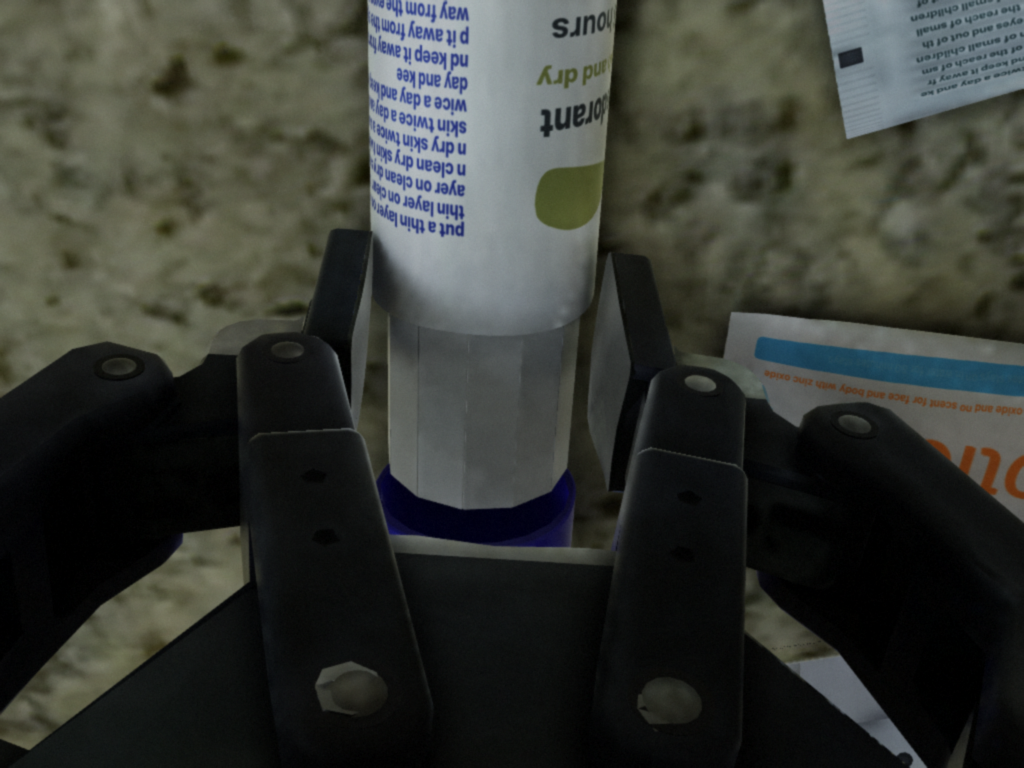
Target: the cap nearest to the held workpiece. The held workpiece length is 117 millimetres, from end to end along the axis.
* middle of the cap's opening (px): (474, 488)
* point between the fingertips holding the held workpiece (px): (482, 296)
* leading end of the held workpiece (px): (477, 458)

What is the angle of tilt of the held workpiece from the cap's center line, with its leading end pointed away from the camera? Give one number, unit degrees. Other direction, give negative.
1

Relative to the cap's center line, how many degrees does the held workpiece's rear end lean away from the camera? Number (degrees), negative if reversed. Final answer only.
-1

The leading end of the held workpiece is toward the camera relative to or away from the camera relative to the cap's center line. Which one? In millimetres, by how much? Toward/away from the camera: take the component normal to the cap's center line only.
away, 2.1 mm

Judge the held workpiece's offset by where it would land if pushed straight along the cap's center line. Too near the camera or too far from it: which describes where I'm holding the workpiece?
Too far from it.
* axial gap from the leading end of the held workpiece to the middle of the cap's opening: 5.2 mm
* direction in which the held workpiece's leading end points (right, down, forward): [-0.04, 0.88, 0.48]

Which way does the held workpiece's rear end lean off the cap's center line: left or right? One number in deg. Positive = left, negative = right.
-1
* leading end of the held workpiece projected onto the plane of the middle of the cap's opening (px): (476, 482)
